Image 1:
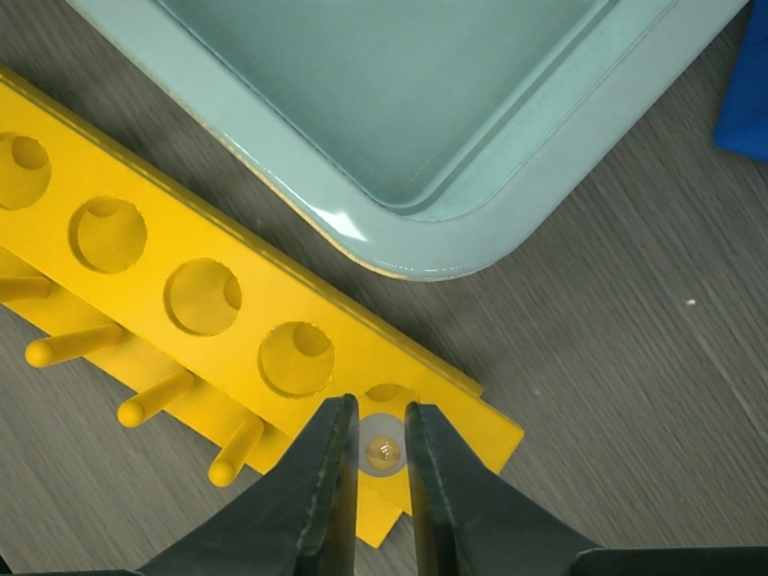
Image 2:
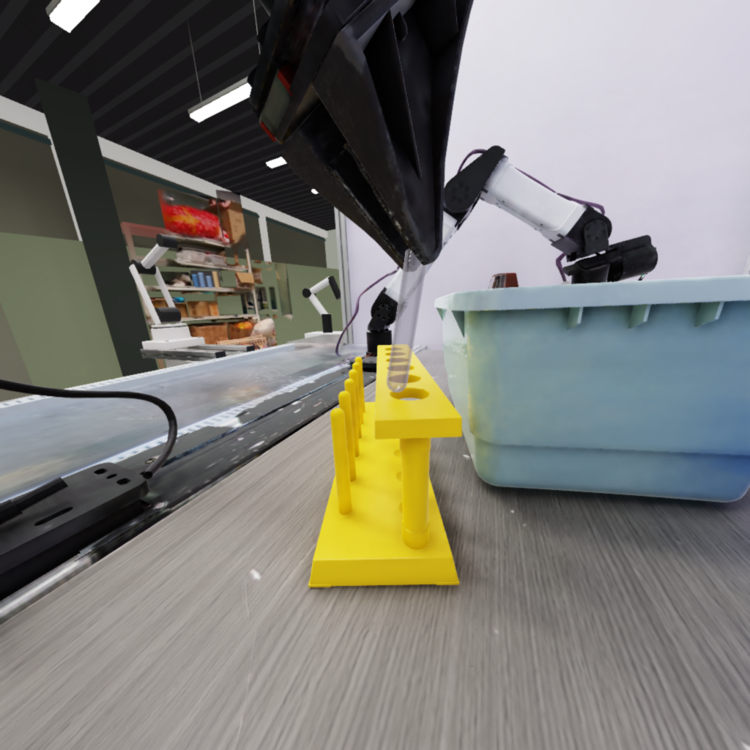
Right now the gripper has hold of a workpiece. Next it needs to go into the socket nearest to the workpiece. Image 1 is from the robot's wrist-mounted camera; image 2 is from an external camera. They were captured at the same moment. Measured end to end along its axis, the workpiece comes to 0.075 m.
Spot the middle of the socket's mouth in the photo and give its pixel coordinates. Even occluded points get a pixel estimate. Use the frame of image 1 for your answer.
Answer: (389, 421)

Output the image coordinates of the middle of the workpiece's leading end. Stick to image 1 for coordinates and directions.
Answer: (383, 453)

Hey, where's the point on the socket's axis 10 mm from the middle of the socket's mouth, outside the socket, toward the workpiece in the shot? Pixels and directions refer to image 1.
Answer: (391, 429)

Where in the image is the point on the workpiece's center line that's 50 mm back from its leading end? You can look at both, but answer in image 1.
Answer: (381, 448)

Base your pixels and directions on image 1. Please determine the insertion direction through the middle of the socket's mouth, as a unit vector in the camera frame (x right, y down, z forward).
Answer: [-0.04, -0.02, 1.00]

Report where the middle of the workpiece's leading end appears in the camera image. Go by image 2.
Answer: (395, 392)

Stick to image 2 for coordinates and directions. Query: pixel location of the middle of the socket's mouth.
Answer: (409, 393)

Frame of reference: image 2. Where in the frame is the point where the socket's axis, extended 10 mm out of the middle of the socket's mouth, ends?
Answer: (409, 376)

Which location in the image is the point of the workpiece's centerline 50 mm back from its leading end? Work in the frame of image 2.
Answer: (409, 300)

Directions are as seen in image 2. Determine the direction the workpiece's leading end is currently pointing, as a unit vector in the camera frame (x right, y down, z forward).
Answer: [-0.15, 0.99, 0.08]

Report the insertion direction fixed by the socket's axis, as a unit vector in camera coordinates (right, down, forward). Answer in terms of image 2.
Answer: [0.04, 0.97, 0.25]

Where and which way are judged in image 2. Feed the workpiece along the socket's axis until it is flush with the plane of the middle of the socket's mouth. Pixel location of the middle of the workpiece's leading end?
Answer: (395, 395)

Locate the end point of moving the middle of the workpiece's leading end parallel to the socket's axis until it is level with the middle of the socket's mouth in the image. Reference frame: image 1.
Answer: (383, 451)

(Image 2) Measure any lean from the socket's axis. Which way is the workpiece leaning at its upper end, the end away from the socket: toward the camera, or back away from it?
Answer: Back away from it

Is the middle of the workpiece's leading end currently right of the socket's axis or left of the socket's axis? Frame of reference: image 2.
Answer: left

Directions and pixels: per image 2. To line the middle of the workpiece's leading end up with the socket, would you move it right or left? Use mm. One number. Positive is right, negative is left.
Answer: 8

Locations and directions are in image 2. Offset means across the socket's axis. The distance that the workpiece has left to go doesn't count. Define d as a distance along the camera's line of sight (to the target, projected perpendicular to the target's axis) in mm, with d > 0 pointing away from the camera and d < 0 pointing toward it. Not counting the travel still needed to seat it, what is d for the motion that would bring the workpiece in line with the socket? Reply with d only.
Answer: 4

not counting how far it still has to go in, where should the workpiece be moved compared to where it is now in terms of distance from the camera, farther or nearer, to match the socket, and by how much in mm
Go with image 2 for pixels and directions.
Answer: farther, 4 mm

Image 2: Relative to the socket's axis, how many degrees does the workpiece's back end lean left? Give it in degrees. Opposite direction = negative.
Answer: -10

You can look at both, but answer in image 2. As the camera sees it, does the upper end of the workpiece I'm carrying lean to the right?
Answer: Yes
